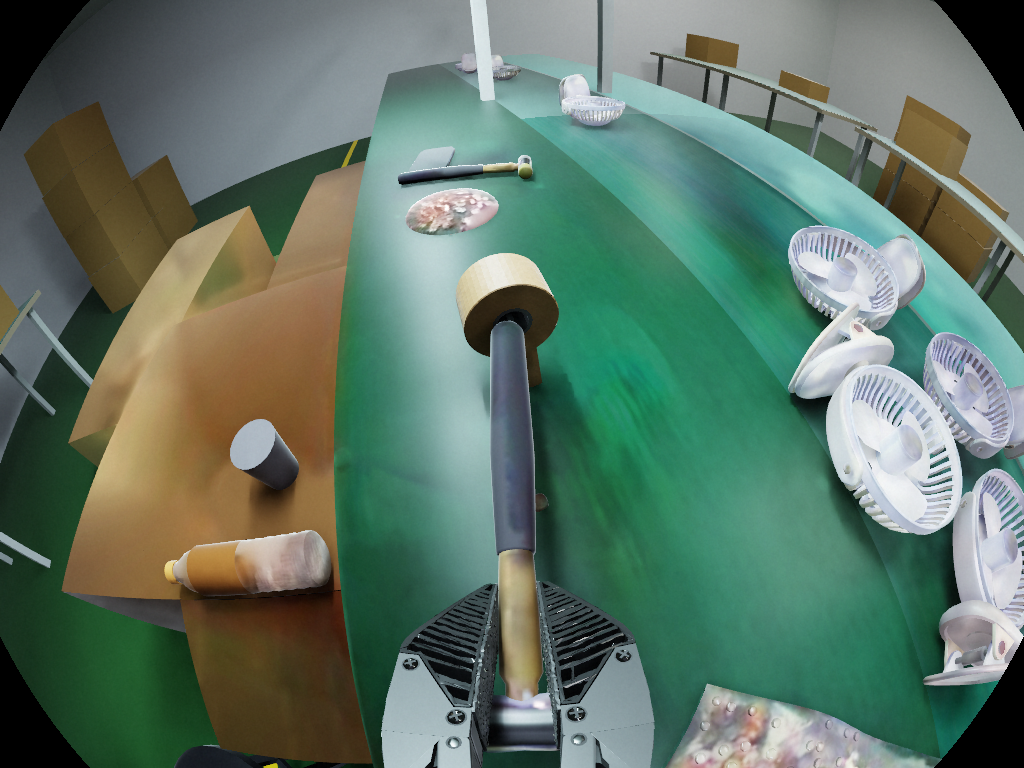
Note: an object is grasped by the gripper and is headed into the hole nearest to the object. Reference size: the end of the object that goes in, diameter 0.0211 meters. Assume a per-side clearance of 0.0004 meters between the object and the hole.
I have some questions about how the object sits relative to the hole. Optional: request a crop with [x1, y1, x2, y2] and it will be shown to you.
[470, 300, 610, 440]
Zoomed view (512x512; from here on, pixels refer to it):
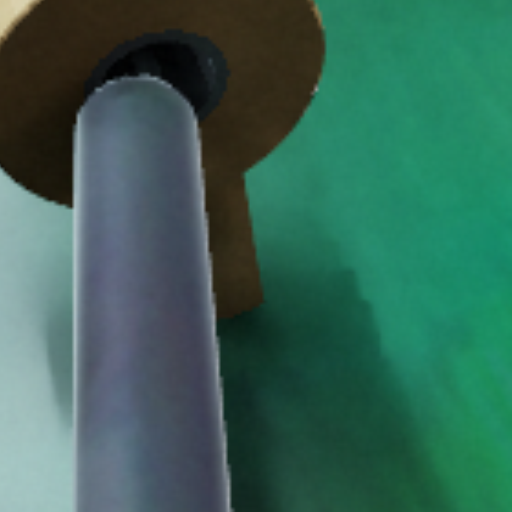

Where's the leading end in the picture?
(135, 114)

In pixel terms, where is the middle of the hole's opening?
(156, 89)

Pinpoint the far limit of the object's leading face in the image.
(149, 153)

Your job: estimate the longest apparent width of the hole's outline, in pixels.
122

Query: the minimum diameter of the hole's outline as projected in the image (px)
87

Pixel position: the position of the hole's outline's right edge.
(214, 67)

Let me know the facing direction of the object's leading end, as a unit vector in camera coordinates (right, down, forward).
[-0.03, -0.72, 0.70]

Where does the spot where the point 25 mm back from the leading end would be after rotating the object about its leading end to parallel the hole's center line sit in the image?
(172, 214)

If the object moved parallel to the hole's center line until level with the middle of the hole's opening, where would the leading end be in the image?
(128, 95)

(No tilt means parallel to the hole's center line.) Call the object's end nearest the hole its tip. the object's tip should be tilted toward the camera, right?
yes

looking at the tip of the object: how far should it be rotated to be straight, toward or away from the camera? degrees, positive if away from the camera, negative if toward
-9°

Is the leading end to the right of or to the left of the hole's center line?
left

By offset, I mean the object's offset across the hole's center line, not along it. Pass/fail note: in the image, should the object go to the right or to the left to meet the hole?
To the right
